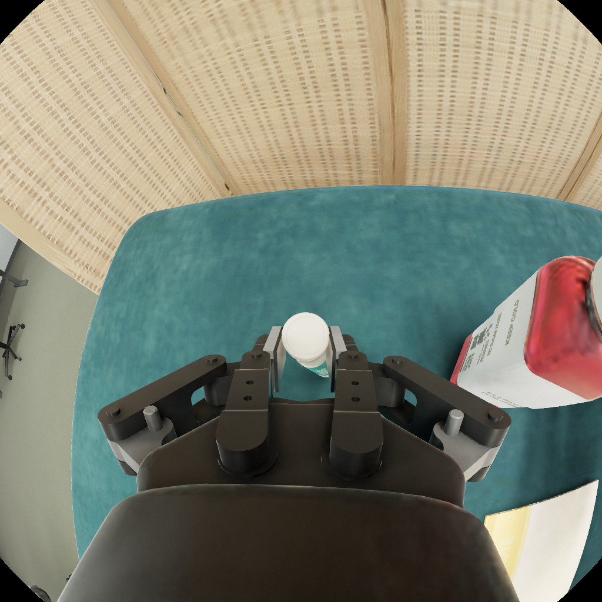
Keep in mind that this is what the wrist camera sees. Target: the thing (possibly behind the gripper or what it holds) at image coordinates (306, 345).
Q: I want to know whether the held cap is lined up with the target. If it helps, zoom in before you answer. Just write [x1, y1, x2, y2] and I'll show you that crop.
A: [250, 310, 350, 410]
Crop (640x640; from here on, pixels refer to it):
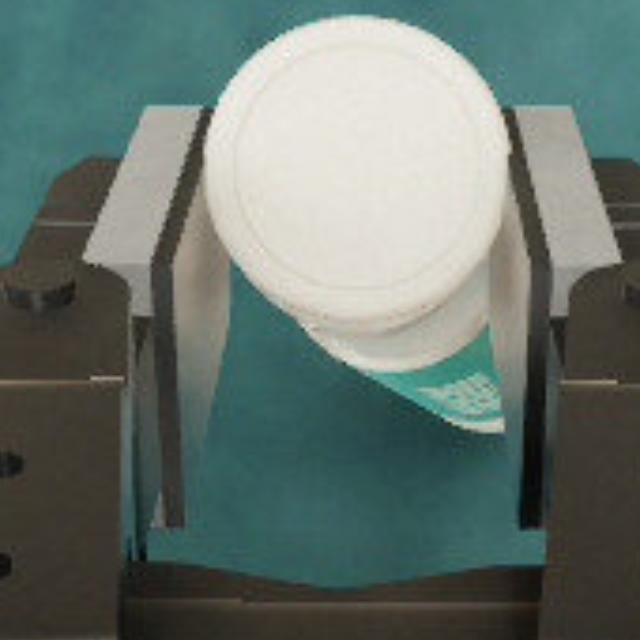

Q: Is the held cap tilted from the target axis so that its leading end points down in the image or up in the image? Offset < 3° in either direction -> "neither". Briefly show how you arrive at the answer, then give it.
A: Leading end at (356, 201)
20 mm back along its center line: (357, 175)
If it were straight, that would be at (302, 148)
The difference has a component of 28.1 px down in the image
At about 11.43 px/mm, that's 28.1 / 11.43 = 2.5 mm
Its back end leans asin(2.5 / 20) = 7° that way, so its leading end points up in the image
Answer: Up

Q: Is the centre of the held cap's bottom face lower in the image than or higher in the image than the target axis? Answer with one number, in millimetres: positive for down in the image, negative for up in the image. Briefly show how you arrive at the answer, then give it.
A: Leading end at (356, 201), target at (363, 228)
Gap along the axis ≈ 3.8 mm
Pushed straight on, it lands at (365, 210)
Its miss has a component of 18.4 px up in the image
Scale that way ≈ 9.99 px/mm
Offset = 18.4 / 9.99 = 1.8 mm
Answer: -1.8

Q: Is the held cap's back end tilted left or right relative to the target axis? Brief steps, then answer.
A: Leading end at (356, 201)
20 mm back along its center line: (357, 175)
If it were straight, that would be at (302, 148)
The difference has a component of 53.1 px right
At about 11.51 px/mm, that's 53.1 / 11.51 = 4.6 mm
Its back end leans asin(4.6 / 20) = 13° that way, so its leading end points left
Answer: Right

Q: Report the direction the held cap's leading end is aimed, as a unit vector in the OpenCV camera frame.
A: [0.02, 0.26, 0.97]

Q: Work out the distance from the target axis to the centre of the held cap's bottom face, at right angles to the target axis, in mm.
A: 1.8 mm
